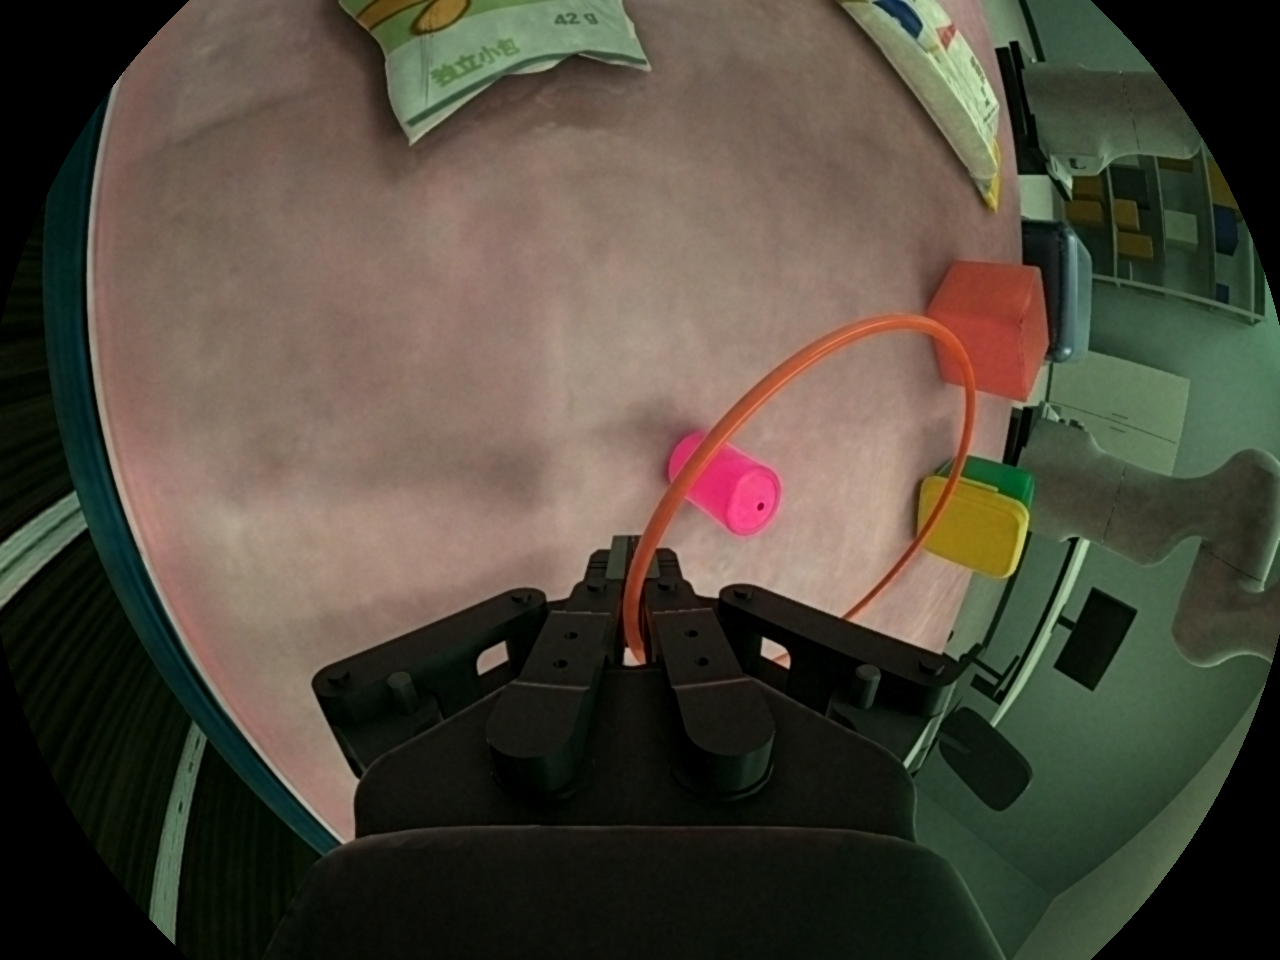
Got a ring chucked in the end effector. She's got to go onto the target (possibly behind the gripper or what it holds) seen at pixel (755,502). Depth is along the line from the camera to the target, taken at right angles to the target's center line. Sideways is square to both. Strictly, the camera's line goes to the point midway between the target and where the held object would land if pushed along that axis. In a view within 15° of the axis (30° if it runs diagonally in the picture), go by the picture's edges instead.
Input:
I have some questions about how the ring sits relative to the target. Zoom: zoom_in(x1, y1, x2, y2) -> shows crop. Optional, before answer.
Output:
zoom_in(440, 0, 1160, 720)
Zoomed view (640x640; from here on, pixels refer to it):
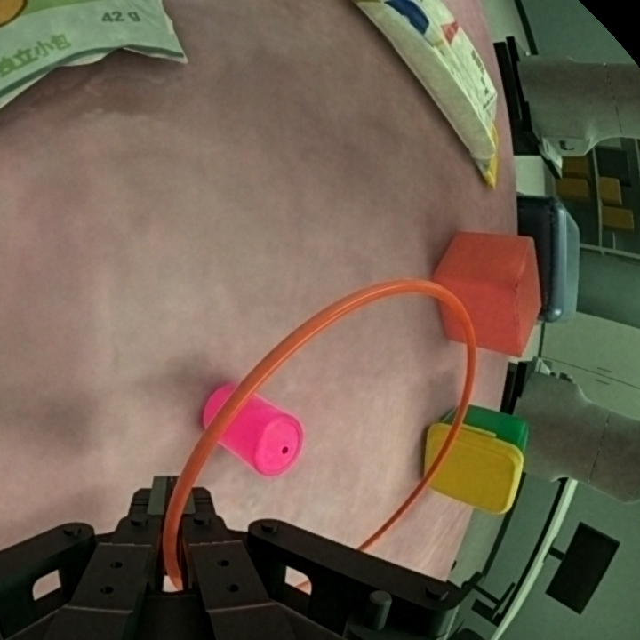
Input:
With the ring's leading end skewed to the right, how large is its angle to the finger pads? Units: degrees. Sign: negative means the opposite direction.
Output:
-22
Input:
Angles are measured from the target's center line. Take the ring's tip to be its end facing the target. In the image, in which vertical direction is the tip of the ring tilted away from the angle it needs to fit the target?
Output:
Up
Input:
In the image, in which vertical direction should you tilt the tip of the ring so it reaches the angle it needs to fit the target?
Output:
Down
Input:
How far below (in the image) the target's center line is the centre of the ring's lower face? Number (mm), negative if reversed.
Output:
-3.5
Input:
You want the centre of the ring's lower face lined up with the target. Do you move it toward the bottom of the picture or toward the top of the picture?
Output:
down
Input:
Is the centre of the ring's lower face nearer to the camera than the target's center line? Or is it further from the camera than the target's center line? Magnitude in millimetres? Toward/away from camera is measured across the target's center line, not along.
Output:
2.0 mm further
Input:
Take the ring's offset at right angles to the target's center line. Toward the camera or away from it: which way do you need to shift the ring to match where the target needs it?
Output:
Toward
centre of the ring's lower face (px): (349, 475)
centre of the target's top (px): (280, 447)
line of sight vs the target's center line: 47 degrees
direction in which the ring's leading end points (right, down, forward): [-0.39, -0.55, 0.74]
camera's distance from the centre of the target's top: 17.1 cm
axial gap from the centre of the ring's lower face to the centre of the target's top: 35.9 mm
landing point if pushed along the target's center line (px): (286, 441)
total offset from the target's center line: 4.0 mm
